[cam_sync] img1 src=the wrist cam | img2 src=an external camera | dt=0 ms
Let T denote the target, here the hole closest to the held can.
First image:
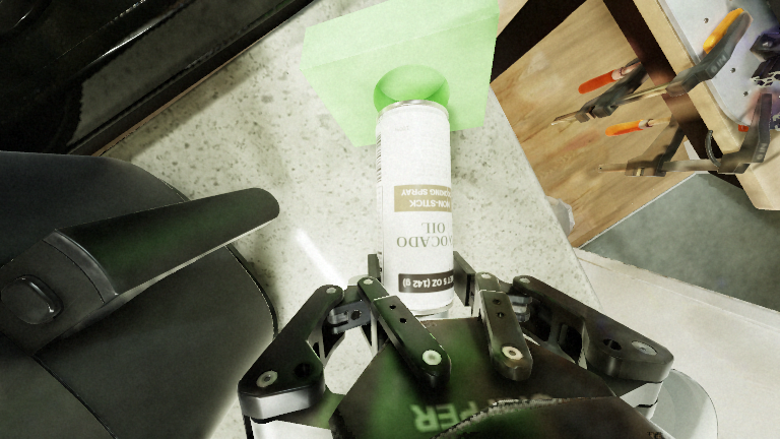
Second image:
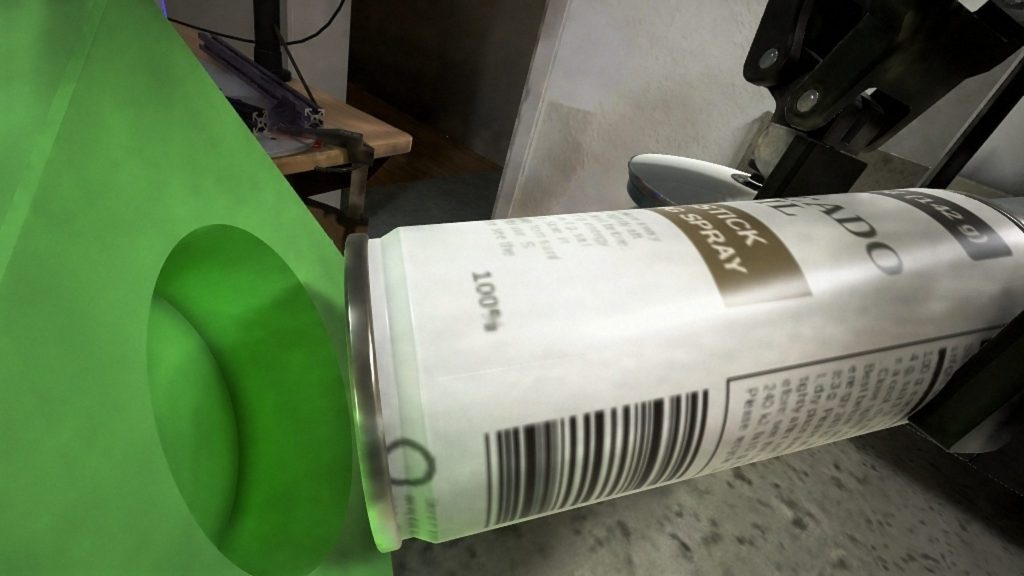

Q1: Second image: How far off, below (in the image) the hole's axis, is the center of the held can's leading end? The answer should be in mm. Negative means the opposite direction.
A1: 3.4

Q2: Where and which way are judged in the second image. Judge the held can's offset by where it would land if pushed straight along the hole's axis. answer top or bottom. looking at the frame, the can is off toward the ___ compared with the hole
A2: bottom

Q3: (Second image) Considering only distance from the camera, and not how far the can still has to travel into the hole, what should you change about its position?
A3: Move it closer to the camera

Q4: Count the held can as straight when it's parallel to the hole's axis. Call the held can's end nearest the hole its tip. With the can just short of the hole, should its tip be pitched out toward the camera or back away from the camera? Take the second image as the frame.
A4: Back away from the camera
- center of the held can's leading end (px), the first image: (411, 118)
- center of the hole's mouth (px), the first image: (410, 99)
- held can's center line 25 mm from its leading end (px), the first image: (412, 153)
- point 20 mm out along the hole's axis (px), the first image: (411, 123)
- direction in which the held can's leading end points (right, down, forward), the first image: [-0.02, -1.00, 0.04]
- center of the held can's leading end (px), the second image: (366, 384)
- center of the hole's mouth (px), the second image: (282, 388)
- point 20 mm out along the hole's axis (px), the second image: (406, 350)
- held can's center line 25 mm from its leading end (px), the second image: (508, 361)
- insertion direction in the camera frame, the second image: [-0.96, 0.29, -0.06]
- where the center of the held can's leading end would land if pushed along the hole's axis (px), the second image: (302, 404)
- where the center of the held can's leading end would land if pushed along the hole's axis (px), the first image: (411, 106)

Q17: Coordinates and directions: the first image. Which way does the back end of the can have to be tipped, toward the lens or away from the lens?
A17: Toward the lens

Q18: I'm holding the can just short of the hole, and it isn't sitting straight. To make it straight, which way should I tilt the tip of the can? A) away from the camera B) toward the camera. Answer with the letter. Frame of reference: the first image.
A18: A
